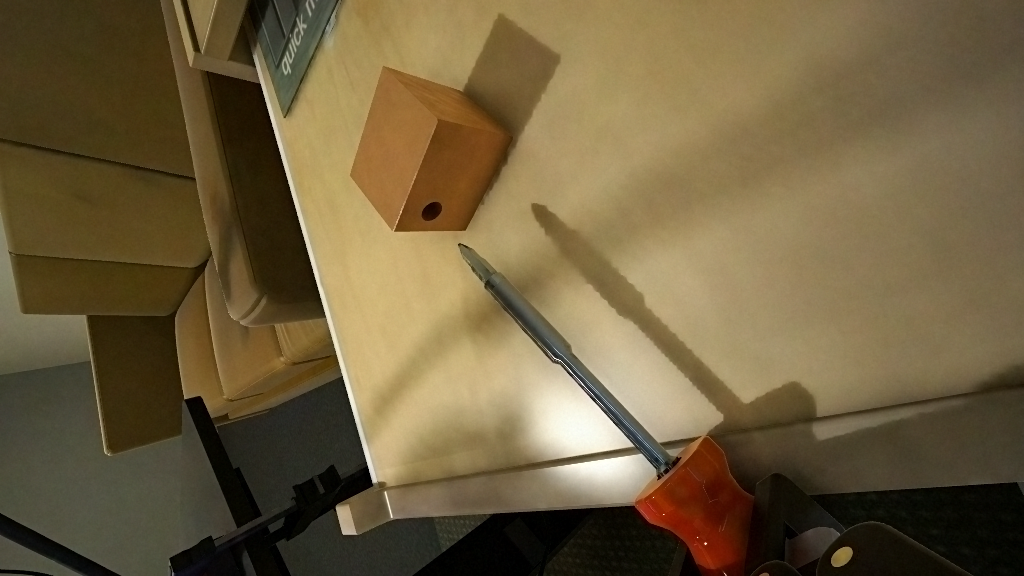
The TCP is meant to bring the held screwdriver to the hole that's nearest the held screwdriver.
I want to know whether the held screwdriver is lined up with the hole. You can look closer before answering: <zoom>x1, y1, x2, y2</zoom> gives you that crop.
<zoom>390, 180, 540, 330</zoom>
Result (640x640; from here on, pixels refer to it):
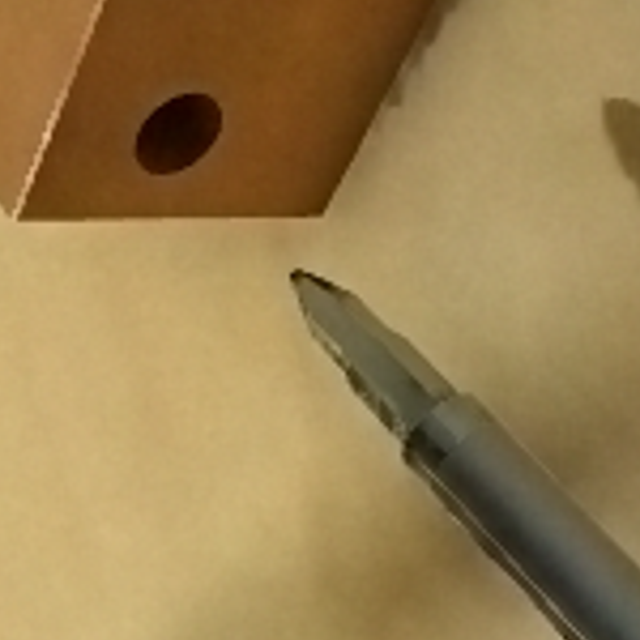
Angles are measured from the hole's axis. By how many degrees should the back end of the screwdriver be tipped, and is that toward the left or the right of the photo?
2.2°, toward the left.
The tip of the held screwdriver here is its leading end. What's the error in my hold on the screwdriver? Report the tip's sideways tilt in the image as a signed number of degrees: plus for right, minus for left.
-2.2°
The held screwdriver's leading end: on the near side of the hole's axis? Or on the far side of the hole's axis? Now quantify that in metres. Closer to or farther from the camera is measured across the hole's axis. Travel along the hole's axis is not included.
0.0017 m to the near side
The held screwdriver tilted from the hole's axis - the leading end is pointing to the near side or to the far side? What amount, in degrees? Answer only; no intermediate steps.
1.0 degrees to the near side
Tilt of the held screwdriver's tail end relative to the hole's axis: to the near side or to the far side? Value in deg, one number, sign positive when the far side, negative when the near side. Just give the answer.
1.0
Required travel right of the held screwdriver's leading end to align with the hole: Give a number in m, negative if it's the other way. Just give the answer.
0.0002
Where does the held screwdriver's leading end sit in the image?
[295, 274]
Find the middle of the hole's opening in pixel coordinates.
[178, 134]
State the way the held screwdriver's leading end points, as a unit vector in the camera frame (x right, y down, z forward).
[-0.63, -0.66, 0.40]
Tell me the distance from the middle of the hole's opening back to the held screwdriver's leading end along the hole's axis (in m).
0.0227
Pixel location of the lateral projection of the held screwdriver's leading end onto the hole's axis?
[304, 280]
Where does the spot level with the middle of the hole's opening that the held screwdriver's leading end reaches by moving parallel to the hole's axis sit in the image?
[169, 127]
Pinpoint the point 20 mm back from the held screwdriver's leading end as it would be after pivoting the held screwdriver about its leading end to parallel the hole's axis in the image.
[419, 419]
